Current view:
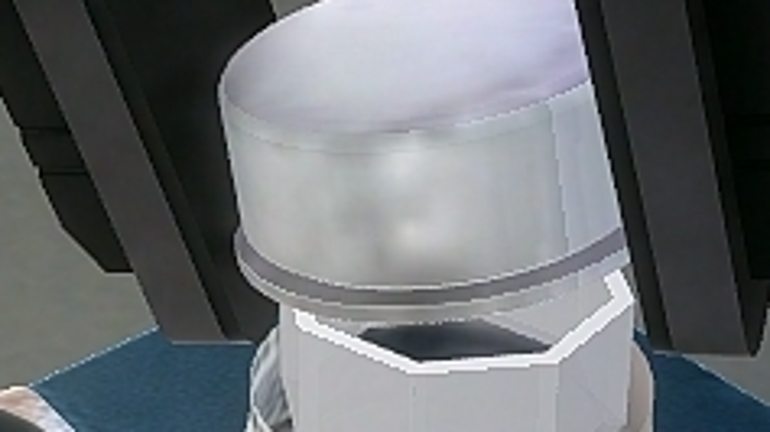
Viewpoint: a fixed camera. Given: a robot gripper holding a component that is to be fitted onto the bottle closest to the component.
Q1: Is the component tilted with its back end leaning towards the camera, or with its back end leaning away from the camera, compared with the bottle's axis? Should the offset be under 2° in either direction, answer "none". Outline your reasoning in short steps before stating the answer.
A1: If it were straight, the component would be seen about 60° from end-on
It's seen about 65° from end-on
Its back end leans 65 - 60 = 5° away from the camera, so its lower end points towards the camera
So: Away

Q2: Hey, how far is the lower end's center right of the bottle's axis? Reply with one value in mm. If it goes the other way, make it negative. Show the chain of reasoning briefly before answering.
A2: Lower end at x=452, y=222, bottle at x=453, y=277
Gap along the axis ≈ 3.5 mm
Pushed straight on, it lands at x=451, y=263
Its miss has a component of 2.2 px left
Scale that way ≈ 13.91 px/mm
Offset = 2.2 / 13.91 = 0.2 mm
So: -0.2

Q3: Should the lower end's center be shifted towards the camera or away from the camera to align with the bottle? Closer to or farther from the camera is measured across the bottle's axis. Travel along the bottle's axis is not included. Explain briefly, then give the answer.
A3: Lower end at x=452, y=222, bottle at x=453, y=277
Gap along the axis ≈ 3.5 mm
Pushed straight on, it lands at x=451, y=263
Its miss has a component of 13.2 px away from the camera
Scale that way ≈ 7.17 px/mm
Offset = 13.2 / 7.17 = 1.8 mm
So: Towards

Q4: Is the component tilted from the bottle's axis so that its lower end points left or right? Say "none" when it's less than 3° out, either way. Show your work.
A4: Lower end at x=452, y=222
10 mm back along its center line: x=434, y=95
If it were straight, that would be at x=454, y=99
The difference has a component of 21.1 px left
At about 14.37 px/mm, that's 21.1 / 14.37 = 1.5 mm
Its back end leans asin(1.5 / 10) = 9° that way, so its lower end points right
So: Right

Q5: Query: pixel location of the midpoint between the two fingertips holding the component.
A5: x=463, y=201

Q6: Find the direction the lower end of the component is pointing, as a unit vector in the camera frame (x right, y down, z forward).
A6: [0.19, 0.88, 0.44]

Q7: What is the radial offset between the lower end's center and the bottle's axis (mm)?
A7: 1.8
